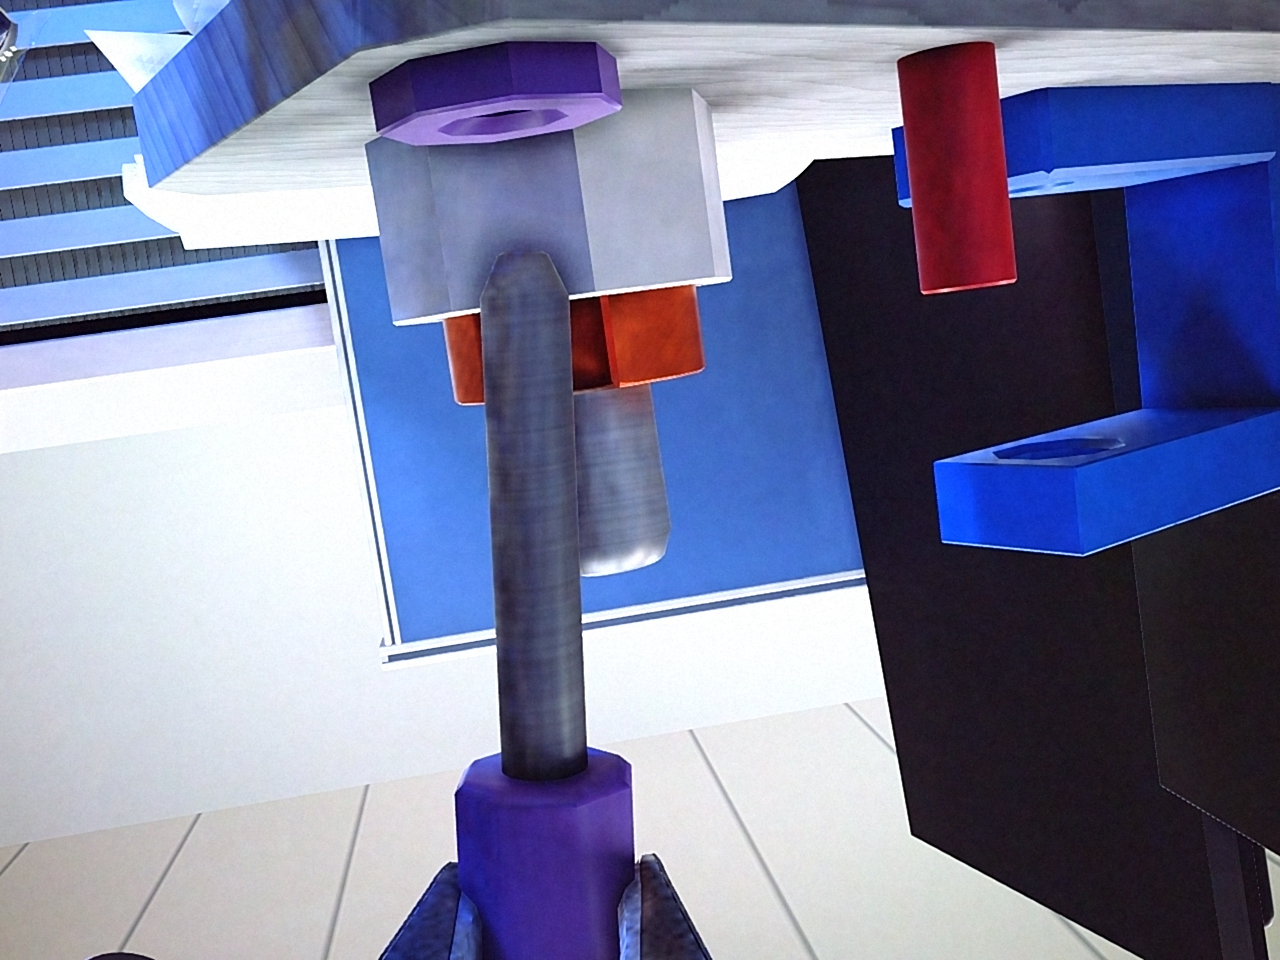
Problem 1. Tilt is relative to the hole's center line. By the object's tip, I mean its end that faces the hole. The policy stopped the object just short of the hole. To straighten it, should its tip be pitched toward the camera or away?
Its tip should be pitched toward the camera.

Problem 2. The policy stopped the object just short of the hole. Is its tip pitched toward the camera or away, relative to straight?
Its tip is pitched away from the camera.

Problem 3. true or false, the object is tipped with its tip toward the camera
false

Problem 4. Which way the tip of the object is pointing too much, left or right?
It points too much to the right.

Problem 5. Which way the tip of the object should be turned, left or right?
It should be turned to the left.

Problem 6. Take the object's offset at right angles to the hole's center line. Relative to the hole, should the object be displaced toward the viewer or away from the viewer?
Away from the viewer

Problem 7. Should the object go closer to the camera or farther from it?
Farther
